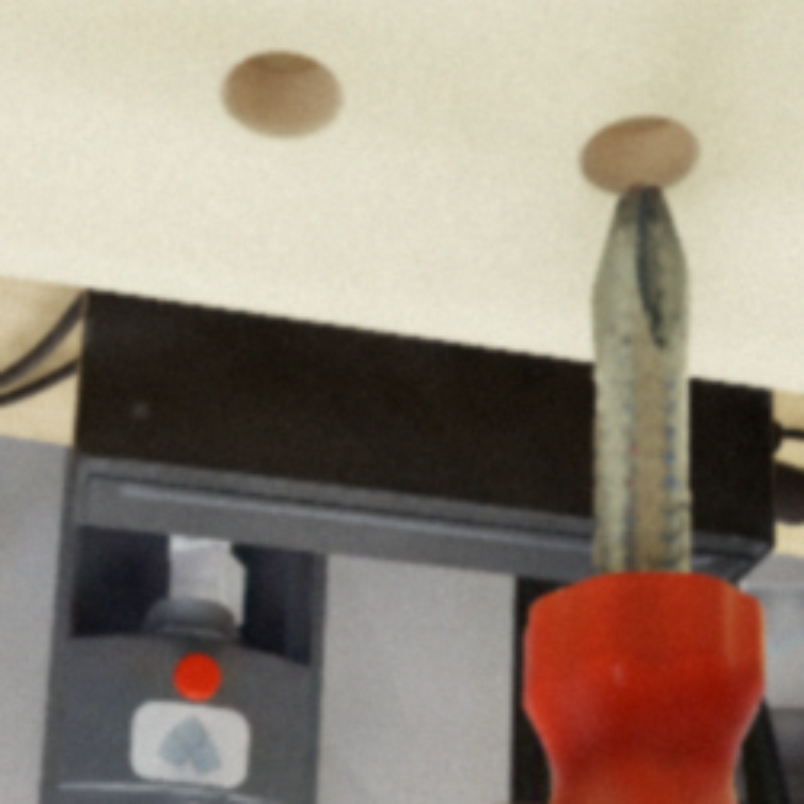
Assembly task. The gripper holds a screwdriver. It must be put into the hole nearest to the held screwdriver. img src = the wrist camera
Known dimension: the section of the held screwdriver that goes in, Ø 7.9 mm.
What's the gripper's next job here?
Shift the screwdriver 5 mm toward the viewer. Then push it straight in.
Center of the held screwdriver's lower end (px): (641, 193)
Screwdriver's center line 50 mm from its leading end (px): (641, 602)
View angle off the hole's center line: 53°
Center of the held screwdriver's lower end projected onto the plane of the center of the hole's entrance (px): (641, 185)
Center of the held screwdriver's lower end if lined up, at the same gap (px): (638, 166)
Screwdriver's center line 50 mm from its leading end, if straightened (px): (641, 605)
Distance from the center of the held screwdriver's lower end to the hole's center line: 5 mm
